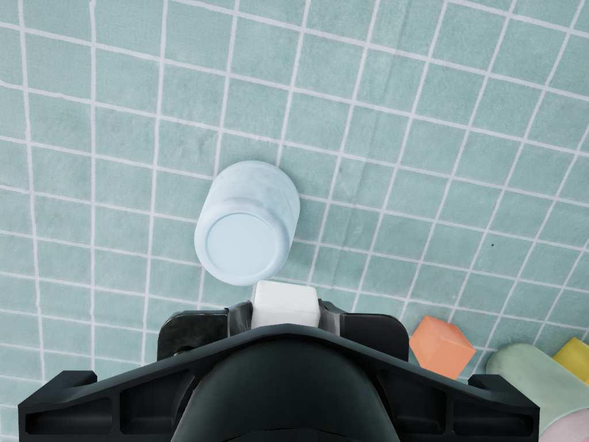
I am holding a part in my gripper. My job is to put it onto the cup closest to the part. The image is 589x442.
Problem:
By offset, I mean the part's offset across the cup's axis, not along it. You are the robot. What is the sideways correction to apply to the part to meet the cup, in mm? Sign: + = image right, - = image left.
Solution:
-29 mm
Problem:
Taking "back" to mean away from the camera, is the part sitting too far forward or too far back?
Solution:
too far back
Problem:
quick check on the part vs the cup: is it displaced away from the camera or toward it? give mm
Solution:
away from the camera, 29 mm
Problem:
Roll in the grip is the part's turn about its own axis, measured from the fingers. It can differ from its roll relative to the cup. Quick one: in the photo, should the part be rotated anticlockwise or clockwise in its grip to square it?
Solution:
It should be rotated anticlockwise in its grip.
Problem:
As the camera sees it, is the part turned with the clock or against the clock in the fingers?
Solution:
with
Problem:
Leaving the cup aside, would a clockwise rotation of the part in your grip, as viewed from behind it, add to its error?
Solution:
Yes
